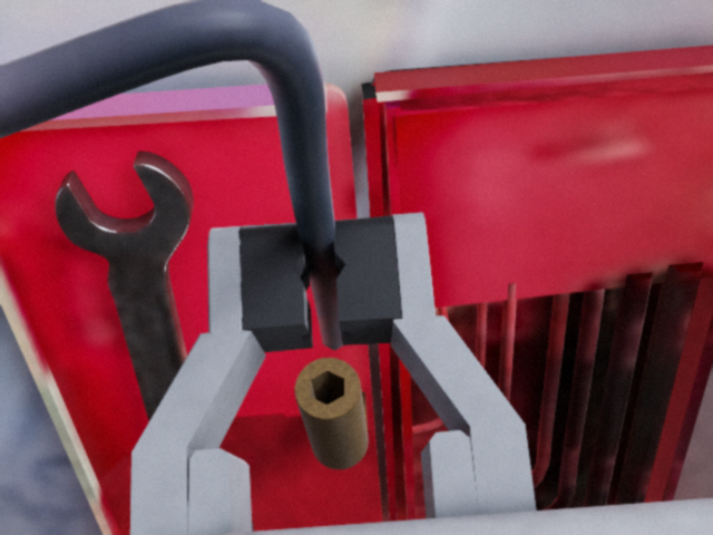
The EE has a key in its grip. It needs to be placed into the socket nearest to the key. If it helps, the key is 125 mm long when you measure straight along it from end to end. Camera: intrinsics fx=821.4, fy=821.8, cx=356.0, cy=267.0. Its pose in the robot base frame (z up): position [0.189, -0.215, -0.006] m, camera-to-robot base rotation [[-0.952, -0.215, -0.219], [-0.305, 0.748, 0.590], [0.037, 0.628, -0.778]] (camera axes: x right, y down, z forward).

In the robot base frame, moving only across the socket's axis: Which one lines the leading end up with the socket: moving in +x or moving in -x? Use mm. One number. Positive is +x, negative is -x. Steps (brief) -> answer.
Move right ≈ -4.2 mm, along [-0.90, -0.42, -0.13]
Move away from the camera ≈ -0.1 mm, along [0.26, -0.27, -0.93]
x: -4.2 × -0.9 + -0.1 × 0.26 = 3.8 mm
=> +3.8

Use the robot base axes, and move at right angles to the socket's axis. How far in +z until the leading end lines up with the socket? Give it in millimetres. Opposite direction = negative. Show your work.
Move right ≈ -4.2 mm, along [-0.90, -0.42, -0.13]
Move away from the camera ≈ -0.1 mm, along [0.26, -0.27, -0.93]
z: -4.2 × -0.13 + -0.1 × -0.93 = 0.6 mm
=> +0.6

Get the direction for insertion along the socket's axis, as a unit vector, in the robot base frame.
[-0.35, 0.87, -0.35]

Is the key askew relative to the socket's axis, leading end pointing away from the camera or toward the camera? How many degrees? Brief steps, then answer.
Leading end at [334, 337]
50 mm back along its center line: [321, 265]
If it were straight, that would be at [312, 216]
The difference has a component of 46.9 px toward the camera
At about 4.78 px/mm, that's 46.9 / 4.78 = 9.8 mm
Its back end leans asin(9.8 / 50) = 11° that way, so its leading end points away from the camera
=> Away, 11 deg

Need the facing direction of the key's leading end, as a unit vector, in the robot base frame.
[-0.30, 0.80, -0.53]
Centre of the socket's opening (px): [327, 387]
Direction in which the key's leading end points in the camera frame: [0.02, 0.33, 0.94]
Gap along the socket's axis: 27.6 mm
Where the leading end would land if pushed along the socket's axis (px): [343, 383]
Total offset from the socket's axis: 4.2 mm
